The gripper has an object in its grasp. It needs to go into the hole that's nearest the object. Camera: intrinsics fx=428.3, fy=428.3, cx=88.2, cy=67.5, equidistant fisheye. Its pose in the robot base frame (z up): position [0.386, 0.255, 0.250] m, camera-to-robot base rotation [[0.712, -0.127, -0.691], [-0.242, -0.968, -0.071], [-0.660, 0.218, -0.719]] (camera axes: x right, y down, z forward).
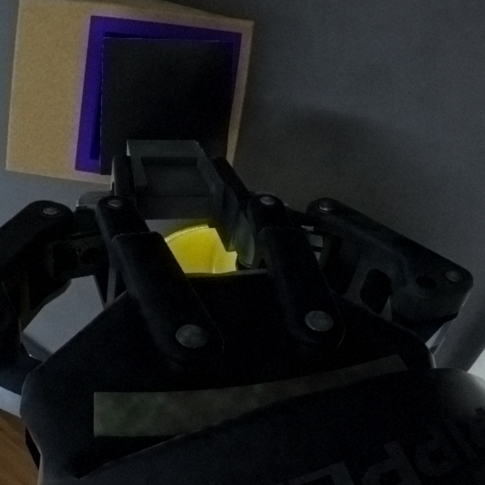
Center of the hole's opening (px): [158, 104]
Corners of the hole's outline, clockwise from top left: [103, 31], [227, 45], [208, 172], [89, 159]
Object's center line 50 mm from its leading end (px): [187, 143]
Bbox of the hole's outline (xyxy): [89, 31, 227, 172]
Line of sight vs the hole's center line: 11 degrees
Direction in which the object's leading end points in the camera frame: [0.03, -0.16, 0.99]
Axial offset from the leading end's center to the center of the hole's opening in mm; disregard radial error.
Can't tell exactly from nearly end-on: roughly 2 to 24 mm. A look from the side would settle it.
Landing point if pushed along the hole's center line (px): [162, 101]
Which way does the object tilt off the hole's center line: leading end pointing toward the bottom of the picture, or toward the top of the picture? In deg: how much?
Up, 4 degrees
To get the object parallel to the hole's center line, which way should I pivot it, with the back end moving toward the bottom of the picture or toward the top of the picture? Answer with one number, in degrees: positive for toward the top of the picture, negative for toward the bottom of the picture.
+4
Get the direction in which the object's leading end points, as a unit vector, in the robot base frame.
[-0.64, 0.08, -0.76]
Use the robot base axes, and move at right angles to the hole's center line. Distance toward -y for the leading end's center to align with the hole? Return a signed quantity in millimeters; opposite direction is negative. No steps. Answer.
+0.8
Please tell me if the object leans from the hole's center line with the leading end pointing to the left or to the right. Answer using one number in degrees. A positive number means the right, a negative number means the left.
-3
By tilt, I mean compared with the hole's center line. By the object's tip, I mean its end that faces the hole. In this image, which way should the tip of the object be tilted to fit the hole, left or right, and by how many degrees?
Right, 3 degrees
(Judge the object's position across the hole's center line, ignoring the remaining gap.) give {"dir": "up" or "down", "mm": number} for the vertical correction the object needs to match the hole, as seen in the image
{"dir": "down", "mm": 1.3}
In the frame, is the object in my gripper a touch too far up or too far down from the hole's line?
up
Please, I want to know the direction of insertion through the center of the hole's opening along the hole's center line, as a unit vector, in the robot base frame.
[-0.62, 0.00, -0.79]
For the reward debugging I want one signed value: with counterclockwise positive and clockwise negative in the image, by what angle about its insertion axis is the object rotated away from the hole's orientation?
5°
